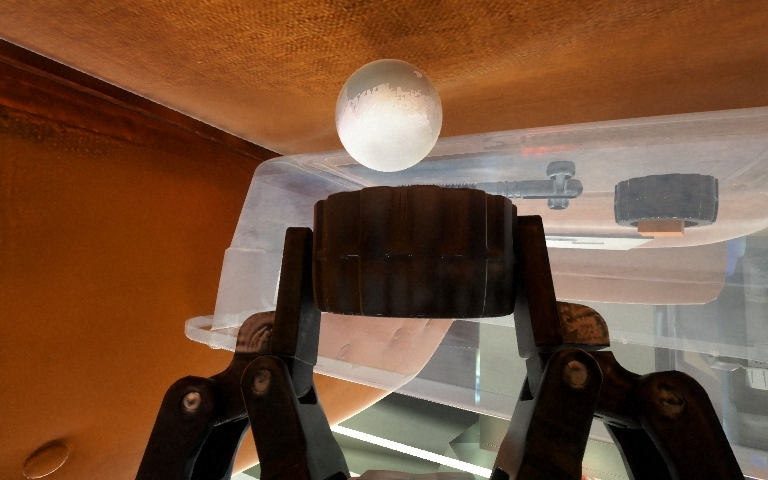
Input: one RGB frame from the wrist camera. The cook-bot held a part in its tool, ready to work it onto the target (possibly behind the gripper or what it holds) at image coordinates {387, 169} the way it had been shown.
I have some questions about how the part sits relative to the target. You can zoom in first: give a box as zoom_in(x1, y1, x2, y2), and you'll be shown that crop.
zoom_in(260, 120, 570, 430)
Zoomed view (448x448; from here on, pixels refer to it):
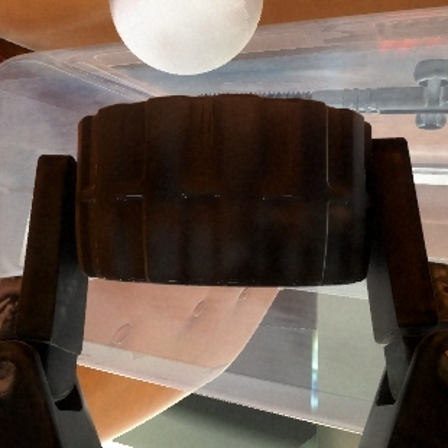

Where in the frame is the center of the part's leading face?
(221, 129)

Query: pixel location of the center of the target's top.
(184, 71)

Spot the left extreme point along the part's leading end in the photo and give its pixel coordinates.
(81, 128)

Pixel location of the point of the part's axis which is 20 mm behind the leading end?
(220, 222)

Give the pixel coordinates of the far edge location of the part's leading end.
(217, 152)

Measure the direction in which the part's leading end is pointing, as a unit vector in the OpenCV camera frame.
[0.02, -0.99, 0.13]

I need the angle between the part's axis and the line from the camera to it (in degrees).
78

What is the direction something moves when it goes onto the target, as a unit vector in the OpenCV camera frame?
[0.02, -1.00, 0.08]

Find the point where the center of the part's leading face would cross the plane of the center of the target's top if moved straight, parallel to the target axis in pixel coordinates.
(222, 60)

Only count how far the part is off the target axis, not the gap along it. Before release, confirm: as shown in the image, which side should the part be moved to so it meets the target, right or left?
Left

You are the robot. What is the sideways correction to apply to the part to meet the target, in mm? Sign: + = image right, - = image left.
-8.7 mm

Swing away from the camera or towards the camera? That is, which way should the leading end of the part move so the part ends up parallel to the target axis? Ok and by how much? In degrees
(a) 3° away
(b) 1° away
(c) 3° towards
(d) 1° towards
c

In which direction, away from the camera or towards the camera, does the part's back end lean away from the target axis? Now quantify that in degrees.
3° towards

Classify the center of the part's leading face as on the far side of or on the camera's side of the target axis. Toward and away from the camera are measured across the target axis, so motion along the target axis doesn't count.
camera's side

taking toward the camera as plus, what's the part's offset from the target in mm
+9.0 mm

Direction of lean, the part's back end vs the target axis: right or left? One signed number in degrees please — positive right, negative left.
0
